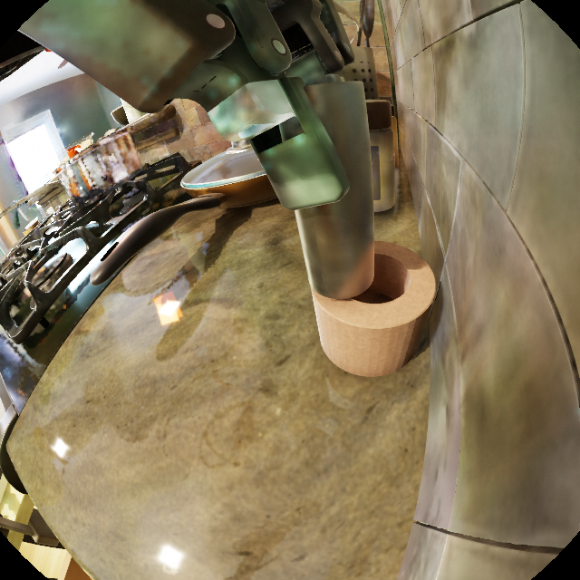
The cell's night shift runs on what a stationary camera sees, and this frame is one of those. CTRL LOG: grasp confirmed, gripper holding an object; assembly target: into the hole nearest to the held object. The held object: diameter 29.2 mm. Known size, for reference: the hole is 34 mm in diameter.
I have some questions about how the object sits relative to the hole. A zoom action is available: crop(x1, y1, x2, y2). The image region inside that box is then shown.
crop(200, 0, 550, 350)
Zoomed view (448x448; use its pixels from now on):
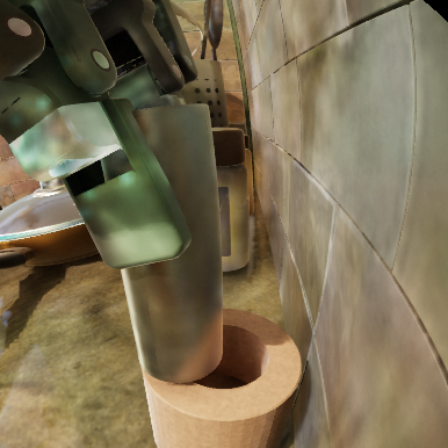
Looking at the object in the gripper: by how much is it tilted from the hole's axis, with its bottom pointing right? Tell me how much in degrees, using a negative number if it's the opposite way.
0.4
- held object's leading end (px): (180, 354)
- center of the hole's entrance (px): (222, 353)
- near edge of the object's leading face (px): (178, 384)
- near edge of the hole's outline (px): (224, 389)
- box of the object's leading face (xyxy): [139, 329, 222, 384]
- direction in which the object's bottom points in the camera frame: [0.19, 0.72, 0.67]
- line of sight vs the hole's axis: 48.3 deg
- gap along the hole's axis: 0.20 cm
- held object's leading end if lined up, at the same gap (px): (222, 349)
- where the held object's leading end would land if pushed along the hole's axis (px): (180, 358)
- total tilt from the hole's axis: 0.7 deg
